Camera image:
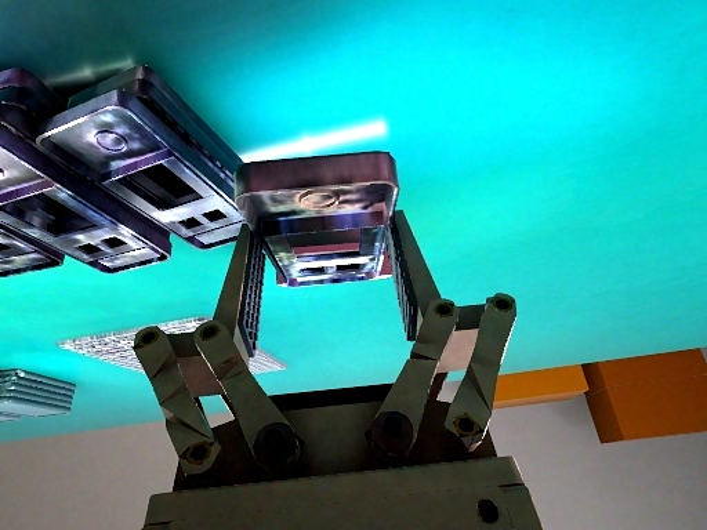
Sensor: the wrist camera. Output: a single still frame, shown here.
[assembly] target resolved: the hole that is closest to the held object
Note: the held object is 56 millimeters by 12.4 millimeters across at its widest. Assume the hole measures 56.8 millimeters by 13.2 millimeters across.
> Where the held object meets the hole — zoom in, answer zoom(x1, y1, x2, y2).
zoom(180, 130, 450, 400)
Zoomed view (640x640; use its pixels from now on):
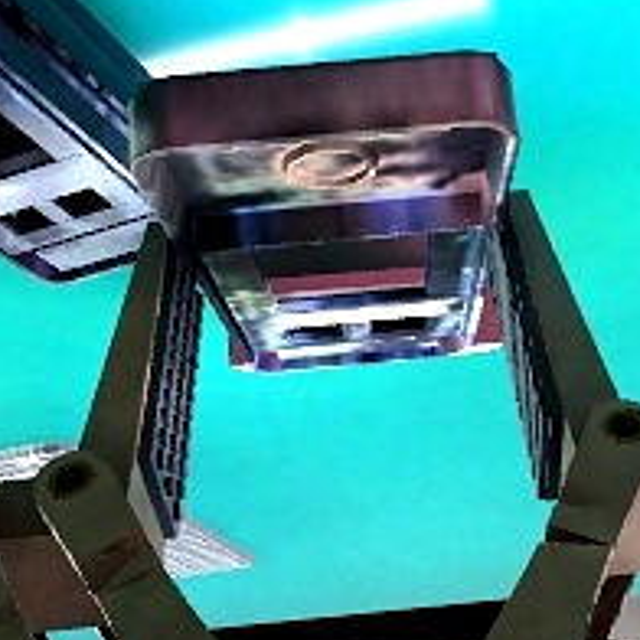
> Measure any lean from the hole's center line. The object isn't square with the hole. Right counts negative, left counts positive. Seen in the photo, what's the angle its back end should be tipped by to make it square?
-3.0°
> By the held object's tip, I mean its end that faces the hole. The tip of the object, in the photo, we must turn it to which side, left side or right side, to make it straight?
left
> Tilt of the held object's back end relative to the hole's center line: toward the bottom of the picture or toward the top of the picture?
Up
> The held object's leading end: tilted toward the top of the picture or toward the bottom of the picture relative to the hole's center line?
Down
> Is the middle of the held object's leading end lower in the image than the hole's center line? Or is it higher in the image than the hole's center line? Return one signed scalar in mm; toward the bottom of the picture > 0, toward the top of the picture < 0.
+10.7
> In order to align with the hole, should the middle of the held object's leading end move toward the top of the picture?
Yes
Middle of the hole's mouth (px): (367, 309)
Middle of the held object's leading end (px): (360, 343)
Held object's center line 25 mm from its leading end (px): (355, 315)
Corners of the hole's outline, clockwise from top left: (265, 294), (464, 278), (468, 324), (268, 341)
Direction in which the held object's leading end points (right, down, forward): [-0.01, 0.28, 0.96]
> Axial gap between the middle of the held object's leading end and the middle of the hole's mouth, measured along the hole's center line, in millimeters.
Hard to tell when looking along the axis: about 18 to 48 mm. A side view would help.
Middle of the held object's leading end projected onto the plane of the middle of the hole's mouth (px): (359, 347)
